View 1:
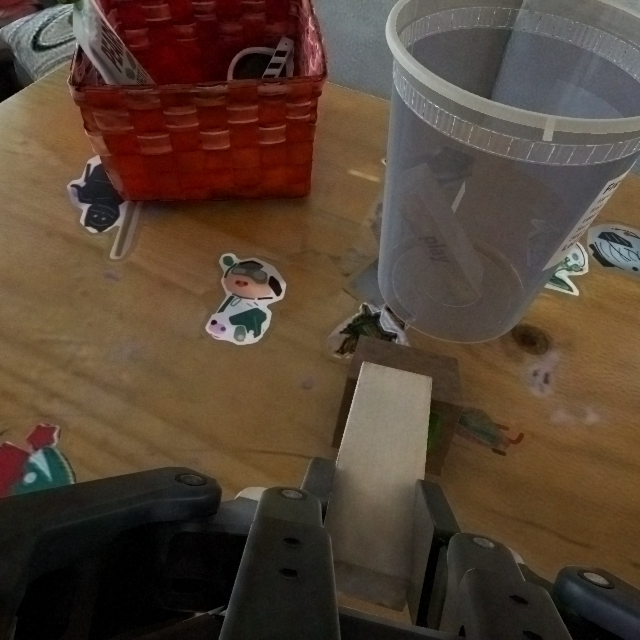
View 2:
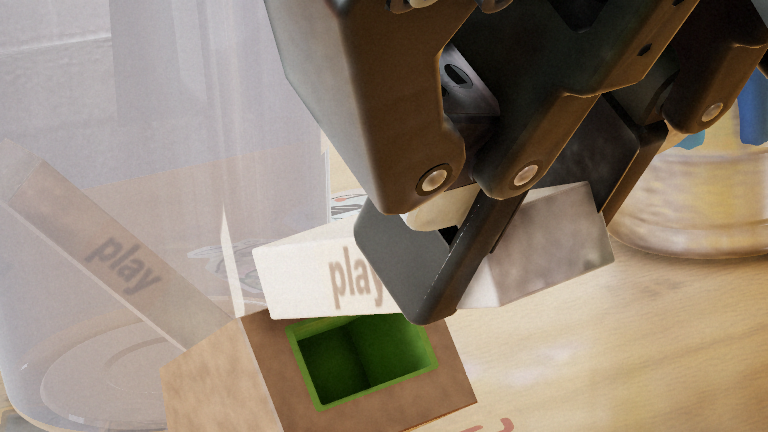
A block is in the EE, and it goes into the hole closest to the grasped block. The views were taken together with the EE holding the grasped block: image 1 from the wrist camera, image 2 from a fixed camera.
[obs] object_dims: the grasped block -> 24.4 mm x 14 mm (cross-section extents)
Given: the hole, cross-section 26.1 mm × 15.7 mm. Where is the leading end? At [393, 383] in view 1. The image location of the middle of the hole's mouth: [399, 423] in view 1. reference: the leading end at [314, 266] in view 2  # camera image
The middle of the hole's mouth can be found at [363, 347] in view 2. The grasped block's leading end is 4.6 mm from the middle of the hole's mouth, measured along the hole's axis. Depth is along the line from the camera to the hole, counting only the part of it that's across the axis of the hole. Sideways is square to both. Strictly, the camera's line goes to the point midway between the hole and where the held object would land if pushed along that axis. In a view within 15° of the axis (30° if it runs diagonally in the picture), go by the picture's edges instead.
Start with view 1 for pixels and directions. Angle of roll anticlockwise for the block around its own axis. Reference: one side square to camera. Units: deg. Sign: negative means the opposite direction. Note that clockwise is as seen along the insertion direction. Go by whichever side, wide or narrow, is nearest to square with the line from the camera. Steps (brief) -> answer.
Across its leading end, its midline runs from [359, 375] to [428, 391]
Square to the camera, that would run from [359, 377] to [428, 390]
So it's rolled about 3° clockwise
Answer: -3
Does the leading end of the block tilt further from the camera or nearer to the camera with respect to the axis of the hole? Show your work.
Leading end at [393, 383]
50 mm back along its center line: [373, 497]
If it were straight, that would be at [383, 466]
The difference has a component of 35.6 px further from the camera
At about 3.11 px/mm, that's 35.6 / 3.11 = 11.4 mm
Its back end leans asin(11.4 / 50) = 13° that way, so its leading end points nearer to the camera
Answer: Nearer
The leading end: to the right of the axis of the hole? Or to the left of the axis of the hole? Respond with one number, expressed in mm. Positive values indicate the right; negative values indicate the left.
-3.5
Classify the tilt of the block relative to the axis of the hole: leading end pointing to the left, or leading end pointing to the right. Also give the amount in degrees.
2 degrees right
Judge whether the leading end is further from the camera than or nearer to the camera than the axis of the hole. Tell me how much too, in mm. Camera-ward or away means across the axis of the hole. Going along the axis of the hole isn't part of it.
18.2 mm nearer
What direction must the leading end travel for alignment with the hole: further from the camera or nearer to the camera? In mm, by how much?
18.2 mm further
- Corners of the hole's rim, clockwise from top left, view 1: [369, 396], [439, 414], [428, 450], [360, 432]
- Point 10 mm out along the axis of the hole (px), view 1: [397, 437]
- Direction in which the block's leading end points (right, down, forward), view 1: [0.22, -0.53, 0.82]
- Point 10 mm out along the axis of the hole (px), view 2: [386, 335]
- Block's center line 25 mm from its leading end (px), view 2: [381, 259]
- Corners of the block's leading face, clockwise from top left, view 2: [249, 249], [356, 213], [375, 282], [270, 320]
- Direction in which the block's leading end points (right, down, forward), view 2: [-0.52, 0.07, 0.85]
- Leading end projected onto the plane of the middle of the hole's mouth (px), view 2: [304, 272]
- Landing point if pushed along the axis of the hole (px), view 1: [394, 378]
